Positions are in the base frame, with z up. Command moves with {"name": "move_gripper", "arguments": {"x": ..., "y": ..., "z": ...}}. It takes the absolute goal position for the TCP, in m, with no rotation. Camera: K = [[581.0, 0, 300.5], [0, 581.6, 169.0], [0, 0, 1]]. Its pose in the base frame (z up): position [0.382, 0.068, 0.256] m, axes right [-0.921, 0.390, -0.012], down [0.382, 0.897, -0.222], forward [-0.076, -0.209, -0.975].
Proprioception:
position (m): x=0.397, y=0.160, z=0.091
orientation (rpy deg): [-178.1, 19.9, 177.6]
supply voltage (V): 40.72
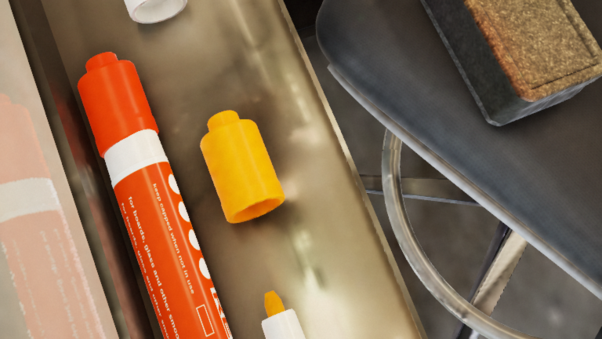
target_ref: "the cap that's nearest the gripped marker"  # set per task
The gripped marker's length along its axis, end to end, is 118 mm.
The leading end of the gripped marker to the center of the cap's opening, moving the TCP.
{"name": "move_gripper", "arguments": {"x": 0.392, "y": 0.137, "z": 0.086}}
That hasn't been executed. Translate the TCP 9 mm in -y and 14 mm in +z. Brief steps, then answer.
Now at x=0.397, y=0.160, z=0.091
Move by x=0.000, y=-0.009, z=0.014
x: 0.397 + 0.000 = 0.397
y: 0.160 - 0.009 = 0.151
z: 0.091 + 0.014 = 0.105
=> {"name": "move_gripper", "arguments": {"x": 0.397, "y": 0.151, "z": 0.105}}
